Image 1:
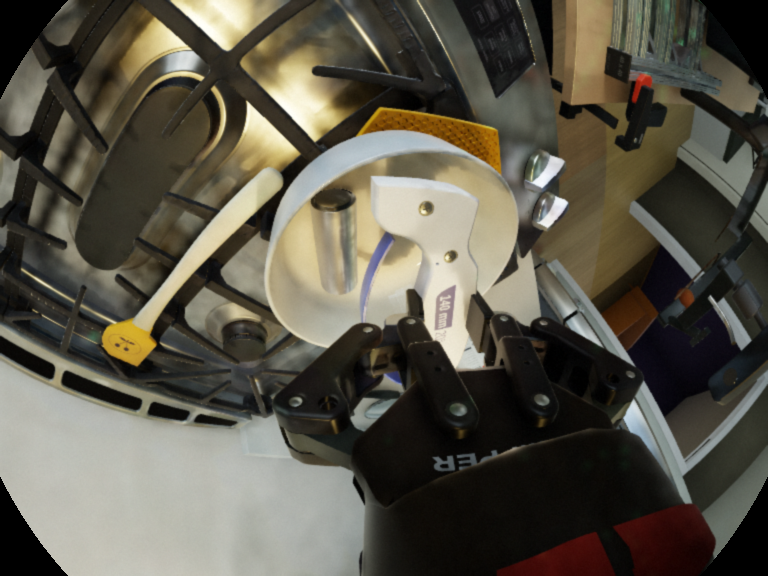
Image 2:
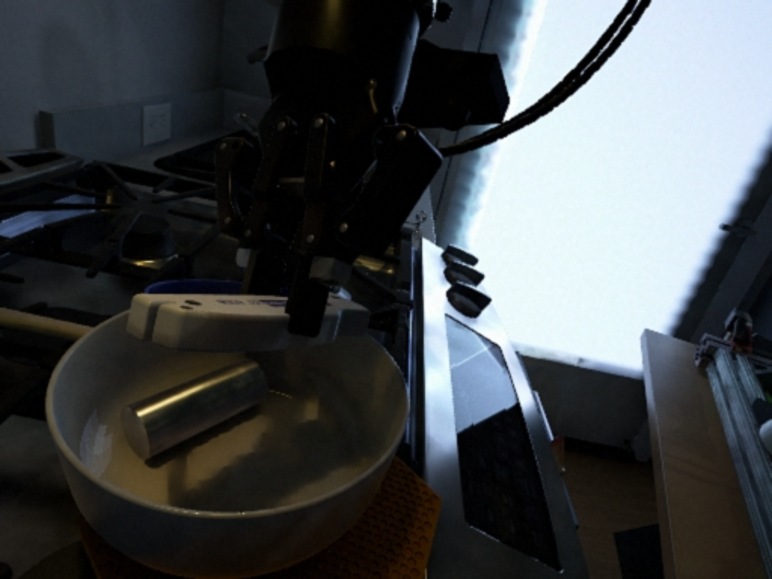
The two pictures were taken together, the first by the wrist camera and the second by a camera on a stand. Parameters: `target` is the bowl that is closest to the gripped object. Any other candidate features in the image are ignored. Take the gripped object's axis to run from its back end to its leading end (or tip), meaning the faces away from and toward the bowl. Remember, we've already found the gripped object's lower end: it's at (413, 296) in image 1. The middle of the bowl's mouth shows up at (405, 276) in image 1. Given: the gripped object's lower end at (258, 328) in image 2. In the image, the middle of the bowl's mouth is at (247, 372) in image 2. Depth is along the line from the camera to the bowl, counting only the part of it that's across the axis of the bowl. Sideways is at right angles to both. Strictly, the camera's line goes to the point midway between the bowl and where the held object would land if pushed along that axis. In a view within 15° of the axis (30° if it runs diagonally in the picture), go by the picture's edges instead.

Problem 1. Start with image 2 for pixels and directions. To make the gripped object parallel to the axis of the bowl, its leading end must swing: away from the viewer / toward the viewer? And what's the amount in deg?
16° away
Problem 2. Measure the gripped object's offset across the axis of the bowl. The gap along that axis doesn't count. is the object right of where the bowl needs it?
yes
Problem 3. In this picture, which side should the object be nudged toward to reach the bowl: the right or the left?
It should be nudged toward the left.
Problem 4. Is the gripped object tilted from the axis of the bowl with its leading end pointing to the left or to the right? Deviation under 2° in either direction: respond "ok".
Left
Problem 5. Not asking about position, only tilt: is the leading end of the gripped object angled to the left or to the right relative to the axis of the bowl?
Left
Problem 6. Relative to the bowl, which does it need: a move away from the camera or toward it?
toward
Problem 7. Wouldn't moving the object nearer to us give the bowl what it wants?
Yes
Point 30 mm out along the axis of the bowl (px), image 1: (422, 311)
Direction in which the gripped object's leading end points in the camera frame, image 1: [-0.17, -0.54, 0.83]
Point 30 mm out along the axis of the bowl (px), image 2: (252, 324)
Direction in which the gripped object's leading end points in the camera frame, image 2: [-0.26, 0.96, 0.13]
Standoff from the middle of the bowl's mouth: 23.1 mm
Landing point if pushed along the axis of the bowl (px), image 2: (254, 363)
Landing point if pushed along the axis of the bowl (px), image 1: (400, 269)
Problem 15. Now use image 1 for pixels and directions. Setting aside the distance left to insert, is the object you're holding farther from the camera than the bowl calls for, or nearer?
Nearer
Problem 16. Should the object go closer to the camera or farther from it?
Farther
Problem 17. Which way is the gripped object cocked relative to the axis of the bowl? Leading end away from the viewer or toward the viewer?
Away
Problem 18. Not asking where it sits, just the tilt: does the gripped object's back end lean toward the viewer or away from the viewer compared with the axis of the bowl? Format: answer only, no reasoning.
Toward
